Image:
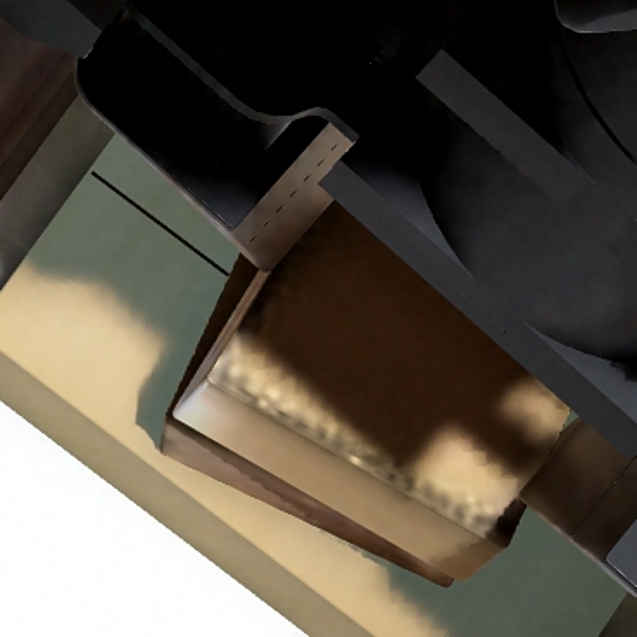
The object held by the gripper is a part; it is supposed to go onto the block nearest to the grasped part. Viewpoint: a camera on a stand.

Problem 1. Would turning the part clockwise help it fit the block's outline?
No.
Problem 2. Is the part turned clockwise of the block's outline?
Yes.
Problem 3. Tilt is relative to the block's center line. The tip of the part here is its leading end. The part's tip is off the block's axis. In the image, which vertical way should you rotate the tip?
Up
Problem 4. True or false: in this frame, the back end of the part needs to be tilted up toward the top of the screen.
False
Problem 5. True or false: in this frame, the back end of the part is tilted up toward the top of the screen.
True
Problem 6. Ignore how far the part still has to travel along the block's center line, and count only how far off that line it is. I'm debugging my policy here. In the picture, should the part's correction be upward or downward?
Upward
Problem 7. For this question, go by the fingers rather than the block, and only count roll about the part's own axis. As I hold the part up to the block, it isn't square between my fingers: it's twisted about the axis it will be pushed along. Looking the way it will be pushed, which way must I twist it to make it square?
Clockwise
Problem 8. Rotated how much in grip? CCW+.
+10°
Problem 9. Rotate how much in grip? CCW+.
-10°
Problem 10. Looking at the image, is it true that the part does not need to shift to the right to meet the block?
Yes
